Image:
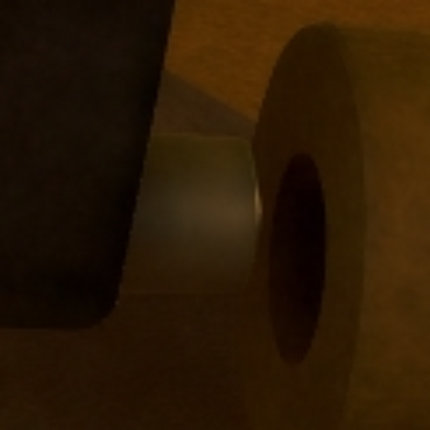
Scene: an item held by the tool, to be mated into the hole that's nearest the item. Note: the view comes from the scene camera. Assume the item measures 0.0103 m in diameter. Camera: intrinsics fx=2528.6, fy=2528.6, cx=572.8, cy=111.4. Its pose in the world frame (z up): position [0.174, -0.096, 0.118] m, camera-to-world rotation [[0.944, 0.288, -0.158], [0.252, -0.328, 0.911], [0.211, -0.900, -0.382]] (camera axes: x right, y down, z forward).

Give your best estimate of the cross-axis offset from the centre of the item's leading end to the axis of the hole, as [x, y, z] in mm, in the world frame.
[-1.0, 1.5, -4.0]

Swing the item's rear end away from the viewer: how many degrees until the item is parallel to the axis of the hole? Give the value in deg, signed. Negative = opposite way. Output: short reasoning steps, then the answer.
Leading end at (256, 215)
10 mm back along its center line: (102, 212)
If it were straight, that would be at (103, 208)
The difference has a component of 0.4 px away from the viewer
At about 3.07 px/mm, that's 0.4 / 3.07 = 0.1 mm
Its rear end leans asin(0.1 / 10) = 1° that way, so its leading end points toward the viewer
Answer: -1

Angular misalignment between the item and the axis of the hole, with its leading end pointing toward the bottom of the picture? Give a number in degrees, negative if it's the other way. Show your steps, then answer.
Leading end at (256, 215)
10 mm back along its center line: (102, 212)
If it were straight, that would be at (103, 208)
The difference has a component of 3.9 px toward the bottom of the picture
At about 15.69 px/mm, that's 3.9 / 15.69 = 0.2 mm
Its rear end leans asin(0.2 / 10) = 1° that way, so its leading end points toward the top of the picture
Answer: -1

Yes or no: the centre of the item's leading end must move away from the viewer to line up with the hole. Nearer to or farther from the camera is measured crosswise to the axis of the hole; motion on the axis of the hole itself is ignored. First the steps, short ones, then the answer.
Leading end at (256, 215), hole at (296, 258)
Gap along the axis ≈ 3.8 mm
Pushed straight in, it lands at (312, 218)
Its miss has a component of 14.2 px toward the viewer
Scale that way ≈ 4.06 px/mm
Offset = 14.2 / 4.06 = 3.5 mm
Answer: Yes

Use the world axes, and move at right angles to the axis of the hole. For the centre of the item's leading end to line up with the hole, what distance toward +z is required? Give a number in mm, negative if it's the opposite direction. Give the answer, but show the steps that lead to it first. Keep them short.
Move toward the bottom of the picture ≈ 2.7 mm, along [0.25, -0.39, -0.89]
Move away from the viewer ≈ 3.5 mm, along [-0.48, 0.74, -0.46]
z: 2.7 × -0.89 + 3.5 × -0.46 = -4.0 mm
Answer: -4.0

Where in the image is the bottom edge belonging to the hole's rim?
(290, 366)

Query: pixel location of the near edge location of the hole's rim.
(326, 260)

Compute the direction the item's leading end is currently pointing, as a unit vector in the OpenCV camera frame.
[0.93, 0.04, 0.35]

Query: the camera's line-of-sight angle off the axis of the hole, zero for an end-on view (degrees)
75°

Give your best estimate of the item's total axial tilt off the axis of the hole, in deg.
2°
